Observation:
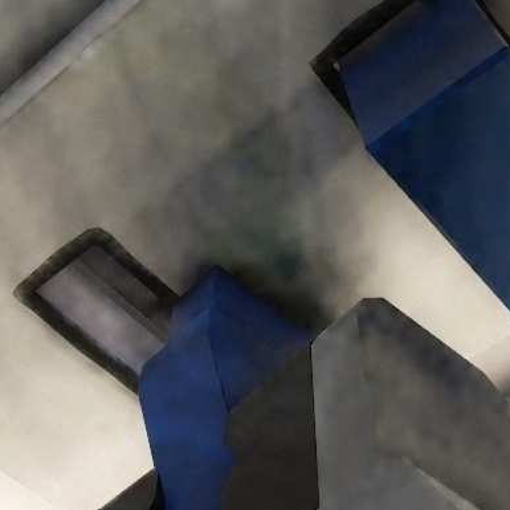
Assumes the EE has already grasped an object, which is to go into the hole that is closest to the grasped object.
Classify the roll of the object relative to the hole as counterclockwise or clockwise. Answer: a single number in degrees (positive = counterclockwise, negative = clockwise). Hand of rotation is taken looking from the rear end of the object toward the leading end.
9
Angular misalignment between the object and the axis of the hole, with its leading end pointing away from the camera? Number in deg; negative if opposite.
-1
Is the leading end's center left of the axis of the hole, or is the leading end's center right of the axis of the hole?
right
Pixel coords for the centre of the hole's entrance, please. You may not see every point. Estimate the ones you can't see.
(138, 332)
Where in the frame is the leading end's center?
(266, 334)
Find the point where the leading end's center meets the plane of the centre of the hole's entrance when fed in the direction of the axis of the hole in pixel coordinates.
(265, 328)
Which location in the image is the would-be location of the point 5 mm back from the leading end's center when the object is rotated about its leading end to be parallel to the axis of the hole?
(269, 368)
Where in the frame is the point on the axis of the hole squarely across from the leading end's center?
(138, 338)
